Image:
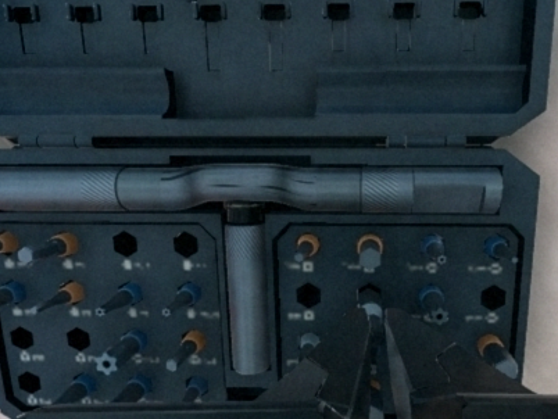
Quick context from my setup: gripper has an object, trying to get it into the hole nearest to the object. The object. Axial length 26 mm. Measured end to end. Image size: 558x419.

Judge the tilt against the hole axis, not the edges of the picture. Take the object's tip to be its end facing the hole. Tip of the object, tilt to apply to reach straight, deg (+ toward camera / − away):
-5°
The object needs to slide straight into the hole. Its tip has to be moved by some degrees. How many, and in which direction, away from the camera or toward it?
5 degrees, away from the camera.
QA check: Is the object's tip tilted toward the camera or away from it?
The tip is tilted 5° toward the camera.
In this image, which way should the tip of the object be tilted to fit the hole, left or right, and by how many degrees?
Right, 4 degrees
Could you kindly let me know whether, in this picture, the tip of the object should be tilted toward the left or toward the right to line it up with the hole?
The tip should be tilted toward the right.
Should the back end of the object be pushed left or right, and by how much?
Left, 4°
